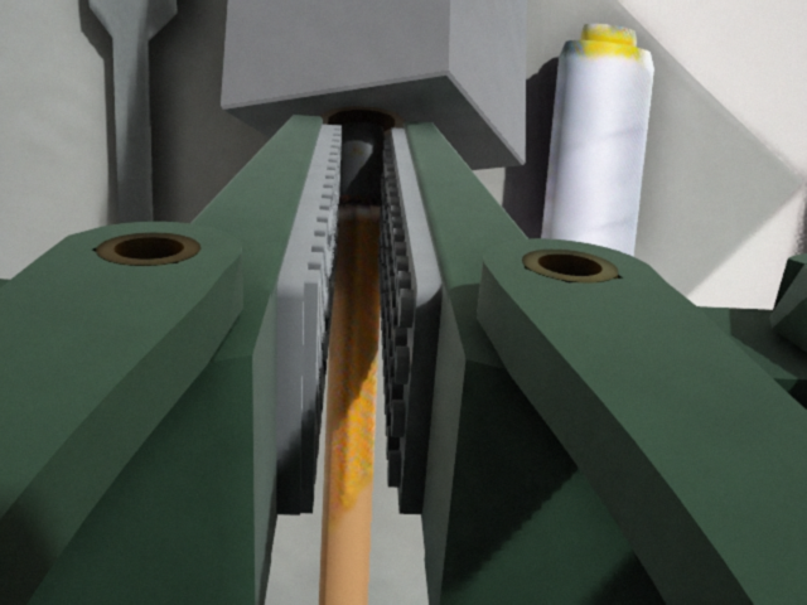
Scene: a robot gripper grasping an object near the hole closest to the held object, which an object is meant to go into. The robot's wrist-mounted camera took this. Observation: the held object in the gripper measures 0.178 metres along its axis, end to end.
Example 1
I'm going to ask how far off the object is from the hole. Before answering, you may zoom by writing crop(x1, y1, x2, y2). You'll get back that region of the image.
crop(220, 50, 490, 320)
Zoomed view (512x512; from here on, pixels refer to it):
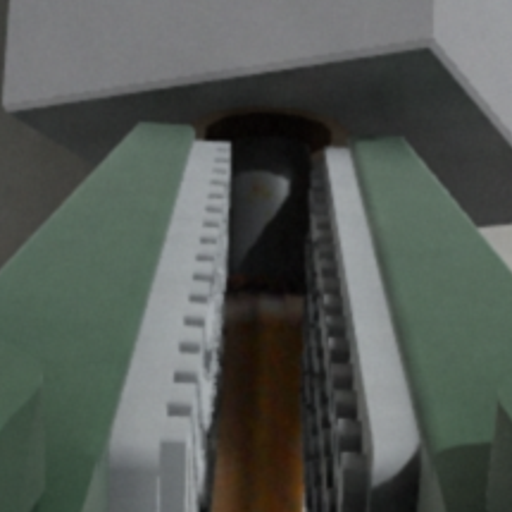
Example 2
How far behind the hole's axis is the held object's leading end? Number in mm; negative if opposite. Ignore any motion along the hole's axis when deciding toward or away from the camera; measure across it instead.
-2
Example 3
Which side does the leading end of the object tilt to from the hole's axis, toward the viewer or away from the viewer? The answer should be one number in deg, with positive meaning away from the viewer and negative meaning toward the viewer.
-9.6
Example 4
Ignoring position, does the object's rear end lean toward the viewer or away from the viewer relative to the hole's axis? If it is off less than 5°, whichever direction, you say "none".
away
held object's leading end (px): [270, 143]
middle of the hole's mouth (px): [269, 136]
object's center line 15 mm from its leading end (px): [263, 320]
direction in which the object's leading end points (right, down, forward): [0.04, -1.00, -0.02]
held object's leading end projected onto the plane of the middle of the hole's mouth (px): [271, 128]
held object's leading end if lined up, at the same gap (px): [268, 150]
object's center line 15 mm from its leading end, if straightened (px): [263, 315]
